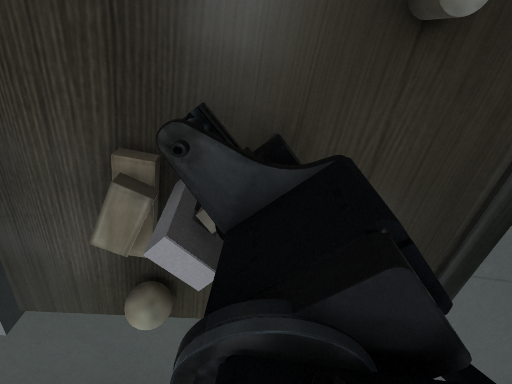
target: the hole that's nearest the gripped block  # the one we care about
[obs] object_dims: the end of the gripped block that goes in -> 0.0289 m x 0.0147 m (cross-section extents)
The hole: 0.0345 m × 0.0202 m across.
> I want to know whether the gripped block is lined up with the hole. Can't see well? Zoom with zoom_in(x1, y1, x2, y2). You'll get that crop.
zoom_in(90, 190, 230, 330)
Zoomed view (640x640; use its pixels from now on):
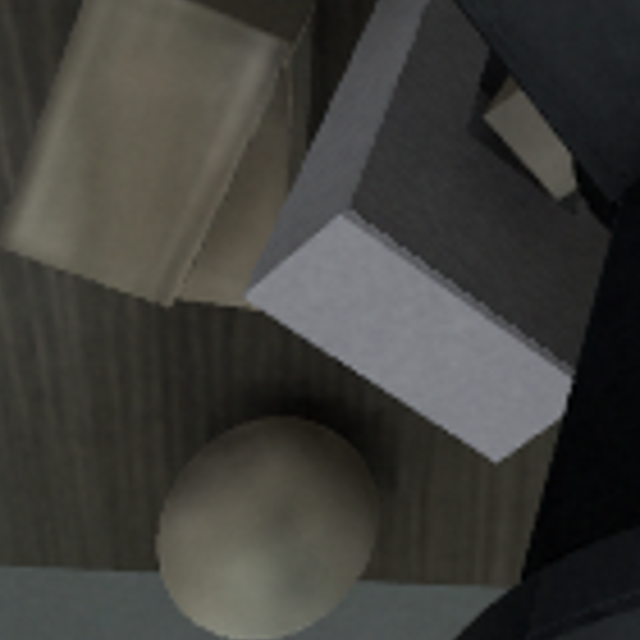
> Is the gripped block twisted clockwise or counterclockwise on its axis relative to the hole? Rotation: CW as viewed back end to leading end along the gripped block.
clockwise
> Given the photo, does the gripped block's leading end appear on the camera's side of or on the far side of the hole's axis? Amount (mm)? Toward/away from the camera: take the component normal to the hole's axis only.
camera's side, 14.7 mm
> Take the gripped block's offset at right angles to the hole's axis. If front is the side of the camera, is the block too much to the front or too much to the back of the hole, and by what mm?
Too much to the front, 14.7 mm.
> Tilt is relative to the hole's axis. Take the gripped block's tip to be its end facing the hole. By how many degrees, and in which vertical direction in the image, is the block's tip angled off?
4.2° up
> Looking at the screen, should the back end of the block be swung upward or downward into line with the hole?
upward
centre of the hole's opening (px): [536, 104]
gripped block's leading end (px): [548, 109]
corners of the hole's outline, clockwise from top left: [501, 4], [594, 82], [576, 218], [466, 132]
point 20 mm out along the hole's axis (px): [632, 25]
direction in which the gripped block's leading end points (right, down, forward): [-0.79, 0.54, 0.31]
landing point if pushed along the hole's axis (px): [504, 146]
